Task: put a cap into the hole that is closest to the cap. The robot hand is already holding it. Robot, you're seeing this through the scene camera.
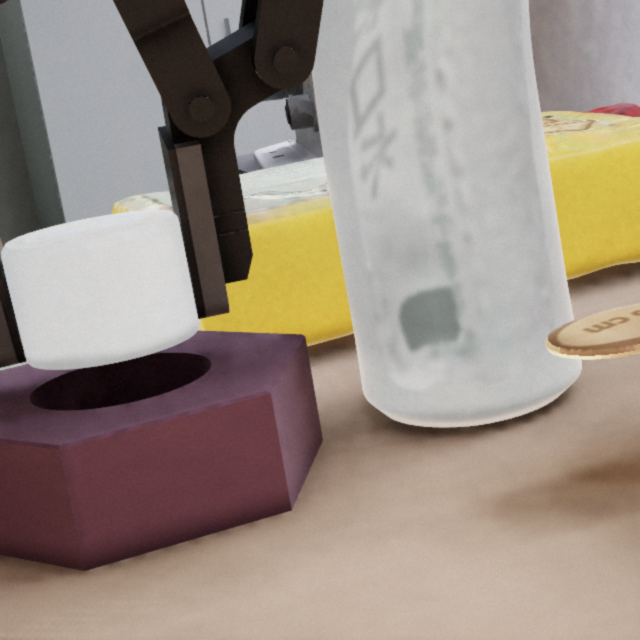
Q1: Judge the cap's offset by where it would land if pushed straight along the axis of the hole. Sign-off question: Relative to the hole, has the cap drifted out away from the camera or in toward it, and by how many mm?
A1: Out away from the camera, 2 mm
